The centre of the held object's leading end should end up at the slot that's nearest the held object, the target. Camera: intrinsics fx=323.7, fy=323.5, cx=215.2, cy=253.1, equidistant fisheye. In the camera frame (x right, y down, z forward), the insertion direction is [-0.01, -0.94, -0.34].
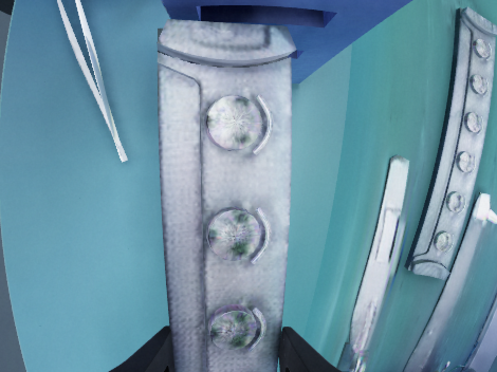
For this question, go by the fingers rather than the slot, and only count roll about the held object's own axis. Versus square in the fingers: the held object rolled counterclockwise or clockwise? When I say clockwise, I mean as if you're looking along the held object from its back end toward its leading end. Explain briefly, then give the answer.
Across its leading end, its midline runs from [157, 27] to [287, 34]
Square in the fingers, that would run from [158, 31] to [290, 30]
So it's rolled about 11° clockwise
Answer: Clockwise

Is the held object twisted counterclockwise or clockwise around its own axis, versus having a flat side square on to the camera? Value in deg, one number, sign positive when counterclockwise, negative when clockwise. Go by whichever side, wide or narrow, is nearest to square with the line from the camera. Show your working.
Across its leading end, its midline runs from [157, 27] to [287, 34]
Square to the camera, that would run from [158, 31] to [290, 30]
So it's rolled about 10° clockwise
Answer: -10

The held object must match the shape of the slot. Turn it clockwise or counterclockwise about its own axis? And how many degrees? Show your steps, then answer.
Across its leading end, its midline runs from [157, 27] to [287, 34]
Matched to the slot, that would run from [159, 32] to [290, 30]
So it's rolled about 11° clockwise
Answer: 11° counterclockwise

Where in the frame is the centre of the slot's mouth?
[265, 15]

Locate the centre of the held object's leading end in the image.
[224, 28]

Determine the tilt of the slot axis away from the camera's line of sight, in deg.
68

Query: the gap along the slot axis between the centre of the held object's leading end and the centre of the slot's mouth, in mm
4.9

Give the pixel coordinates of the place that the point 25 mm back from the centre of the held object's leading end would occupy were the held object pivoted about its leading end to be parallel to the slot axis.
[225, 107]

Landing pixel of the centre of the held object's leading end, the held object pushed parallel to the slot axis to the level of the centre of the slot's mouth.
[224, 14]

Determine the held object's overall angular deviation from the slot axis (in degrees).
1
